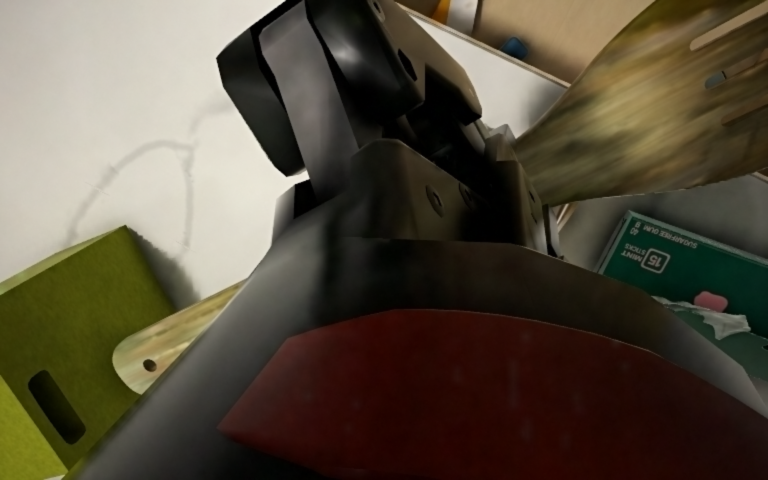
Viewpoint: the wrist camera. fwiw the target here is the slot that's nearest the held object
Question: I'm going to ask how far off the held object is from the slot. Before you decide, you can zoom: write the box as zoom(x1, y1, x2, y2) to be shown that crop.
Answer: zoom(0, 210, 270, 480)
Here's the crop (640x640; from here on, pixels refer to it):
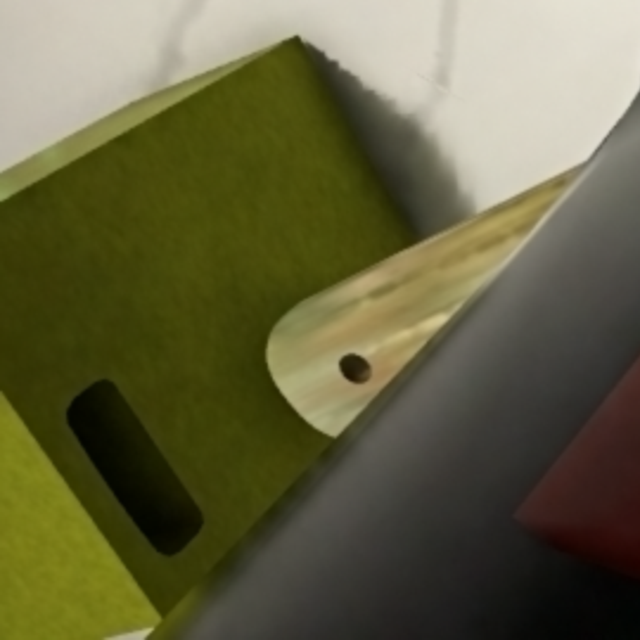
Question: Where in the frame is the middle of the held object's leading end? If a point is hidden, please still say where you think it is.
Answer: x=294, y=393
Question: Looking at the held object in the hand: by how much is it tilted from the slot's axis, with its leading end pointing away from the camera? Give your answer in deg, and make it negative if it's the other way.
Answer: 1
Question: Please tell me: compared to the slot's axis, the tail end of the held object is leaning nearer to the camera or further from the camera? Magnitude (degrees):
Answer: 1 degree nearer
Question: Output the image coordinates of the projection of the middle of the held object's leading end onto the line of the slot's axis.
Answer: x=204, y=450
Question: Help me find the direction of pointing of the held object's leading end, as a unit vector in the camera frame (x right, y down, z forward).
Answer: [-0.85, 0.43, 0.31]
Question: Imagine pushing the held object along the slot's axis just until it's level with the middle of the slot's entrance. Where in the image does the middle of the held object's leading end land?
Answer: x=230, y=413
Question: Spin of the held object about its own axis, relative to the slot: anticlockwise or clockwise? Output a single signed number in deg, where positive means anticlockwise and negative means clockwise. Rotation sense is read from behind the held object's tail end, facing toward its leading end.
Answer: 0
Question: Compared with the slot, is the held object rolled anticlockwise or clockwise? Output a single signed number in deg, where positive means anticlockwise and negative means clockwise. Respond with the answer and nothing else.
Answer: 0
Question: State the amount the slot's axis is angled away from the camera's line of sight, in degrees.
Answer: 39
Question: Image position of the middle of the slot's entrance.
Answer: x=135, y=469
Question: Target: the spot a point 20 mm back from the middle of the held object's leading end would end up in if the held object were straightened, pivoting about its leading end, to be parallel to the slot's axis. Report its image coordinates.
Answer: x=381, y=368
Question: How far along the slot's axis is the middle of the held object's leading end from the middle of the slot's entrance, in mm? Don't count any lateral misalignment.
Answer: 15.6 mm
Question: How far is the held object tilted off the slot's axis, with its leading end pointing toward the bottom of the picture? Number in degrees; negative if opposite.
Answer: 8
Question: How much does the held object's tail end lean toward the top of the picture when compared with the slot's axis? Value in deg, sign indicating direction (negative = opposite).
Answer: 8
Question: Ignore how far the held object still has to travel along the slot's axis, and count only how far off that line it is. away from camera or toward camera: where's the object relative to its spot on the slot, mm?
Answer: away from camera, 21.0 mm
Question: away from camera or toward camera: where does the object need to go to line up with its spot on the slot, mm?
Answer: toward camera, 21.0 mm
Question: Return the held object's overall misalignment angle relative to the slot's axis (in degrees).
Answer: 8
